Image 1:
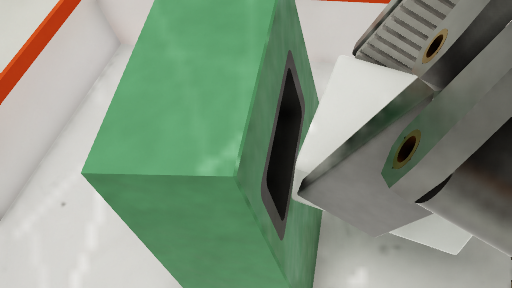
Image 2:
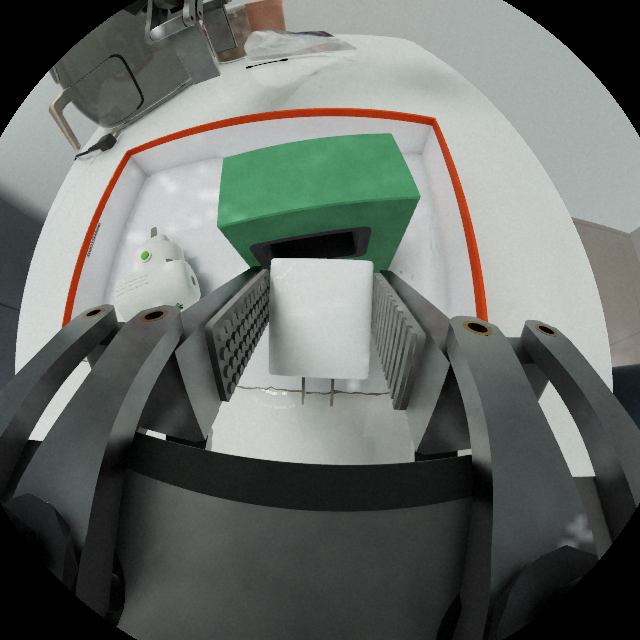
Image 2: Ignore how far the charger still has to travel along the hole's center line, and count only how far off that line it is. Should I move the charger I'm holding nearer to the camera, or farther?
I should move it farther.
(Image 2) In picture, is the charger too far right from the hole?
Yes
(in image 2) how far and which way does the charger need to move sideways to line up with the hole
3.7 mm left
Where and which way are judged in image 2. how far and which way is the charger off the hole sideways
3.7 mm right
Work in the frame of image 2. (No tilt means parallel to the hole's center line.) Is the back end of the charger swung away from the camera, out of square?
Yes
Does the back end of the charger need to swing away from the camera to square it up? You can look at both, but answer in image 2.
No
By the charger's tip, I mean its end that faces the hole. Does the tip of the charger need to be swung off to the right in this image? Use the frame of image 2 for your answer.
No.
